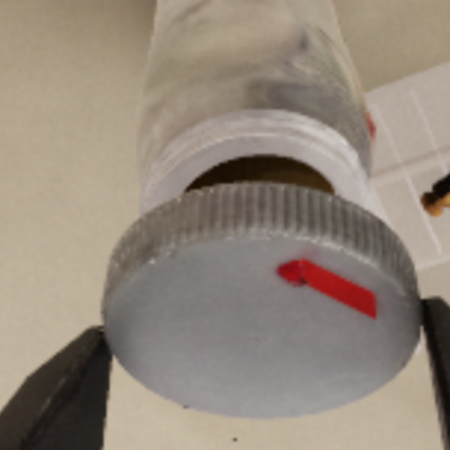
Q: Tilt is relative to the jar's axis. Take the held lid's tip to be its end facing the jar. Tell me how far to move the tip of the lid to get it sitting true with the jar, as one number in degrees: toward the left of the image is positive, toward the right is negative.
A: 3°
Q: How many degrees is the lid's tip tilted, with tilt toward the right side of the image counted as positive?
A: 3°
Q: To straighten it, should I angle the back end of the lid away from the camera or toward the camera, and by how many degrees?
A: Toward the camera, 5 degrees
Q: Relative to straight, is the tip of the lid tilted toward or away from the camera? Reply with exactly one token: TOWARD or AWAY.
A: TOWARD
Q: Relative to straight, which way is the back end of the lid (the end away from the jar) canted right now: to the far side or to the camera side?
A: Far side
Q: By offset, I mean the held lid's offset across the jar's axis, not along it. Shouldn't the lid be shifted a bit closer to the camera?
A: No
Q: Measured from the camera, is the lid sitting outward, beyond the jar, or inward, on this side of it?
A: Inward
